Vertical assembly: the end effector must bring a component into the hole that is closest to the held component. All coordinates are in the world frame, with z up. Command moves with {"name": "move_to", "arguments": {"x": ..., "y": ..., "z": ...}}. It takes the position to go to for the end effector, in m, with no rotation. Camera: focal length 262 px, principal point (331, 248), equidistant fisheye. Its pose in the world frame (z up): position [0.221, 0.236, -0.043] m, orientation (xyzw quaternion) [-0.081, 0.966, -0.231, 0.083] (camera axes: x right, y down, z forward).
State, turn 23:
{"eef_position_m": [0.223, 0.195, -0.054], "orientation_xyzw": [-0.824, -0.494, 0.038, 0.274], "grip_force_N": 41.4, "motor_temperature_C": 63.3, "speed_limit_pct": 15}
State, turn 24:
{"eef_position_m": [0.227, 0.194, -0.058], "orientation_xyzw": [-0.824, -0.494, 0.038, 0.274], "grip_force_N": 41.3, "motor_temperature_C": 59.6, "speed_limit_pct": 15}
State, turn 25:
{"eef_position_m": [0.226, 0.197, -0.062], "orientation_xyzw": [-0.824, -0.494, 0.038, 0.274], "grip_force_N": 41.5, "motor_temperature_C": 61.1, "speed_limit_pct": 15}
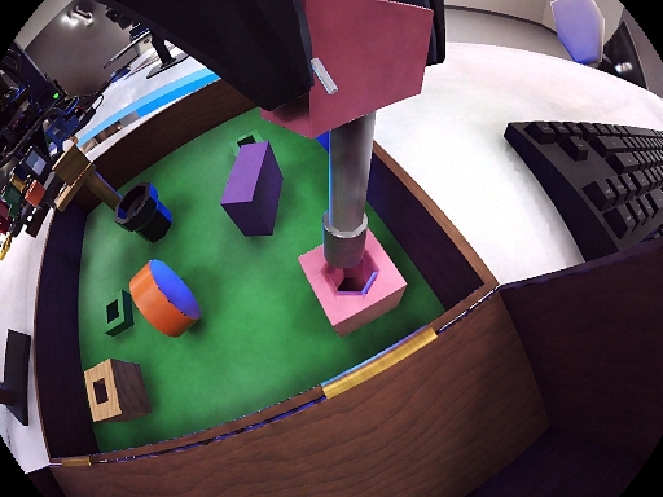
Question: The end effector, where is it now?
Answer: [0.226, 0.197, -0.062]
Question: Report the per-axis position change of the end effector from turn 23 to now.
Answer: [0.003, 0.002, -0.008]
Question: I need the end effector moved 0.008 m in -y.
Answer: {"name": "move_to", "arguments": {"x": 0.226, "y": 0.189, "z": -0.062}}
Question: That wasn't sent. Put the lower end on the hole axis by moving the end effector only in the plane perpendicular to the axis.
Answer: {"name": "move_to", "arguments": {"x": 0.224, "y": 0.199, "z": -0.062}}
